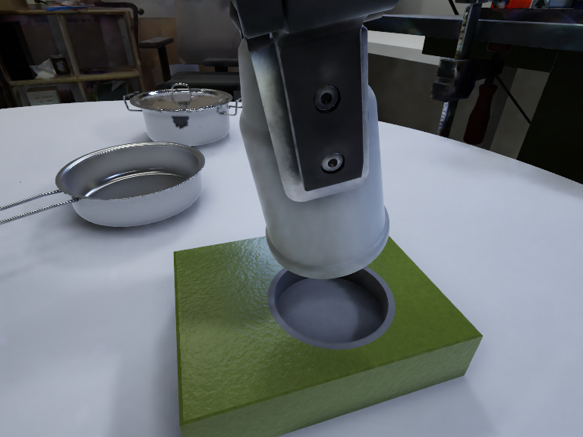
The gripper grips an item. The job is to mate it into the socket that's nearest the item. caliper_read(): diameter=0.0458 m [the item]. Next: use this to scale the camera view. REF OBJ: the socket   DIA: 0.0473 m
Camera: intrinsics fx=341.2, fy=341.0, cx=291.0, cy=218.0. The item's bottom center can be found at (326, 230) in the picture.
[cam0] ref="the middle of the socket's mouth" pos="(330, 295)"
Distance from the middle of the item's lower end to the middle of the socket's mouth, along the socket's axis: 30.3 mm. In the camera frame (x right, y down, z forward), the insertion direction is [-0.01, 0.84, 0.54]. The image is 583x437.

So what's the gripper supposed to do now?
Swing the item's back end 10° right and 13° to the far side, pivoting on its bottom. Shift the item 3.8 mm right and 3.5 mm to the near side. Then push it straight in.
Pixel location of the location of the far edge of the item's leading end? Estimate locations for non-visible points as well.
(328, 190)
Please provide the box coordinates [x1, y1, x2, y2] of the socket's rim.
[274, 259, 388, 343]
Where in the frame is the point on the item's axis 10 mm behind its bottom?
(323, 211)
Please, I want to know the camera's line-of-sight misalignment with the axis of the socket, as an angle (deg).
45°
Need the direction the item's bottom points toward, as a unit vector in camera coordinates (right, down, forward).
[0.19, 0.70, 0.69]
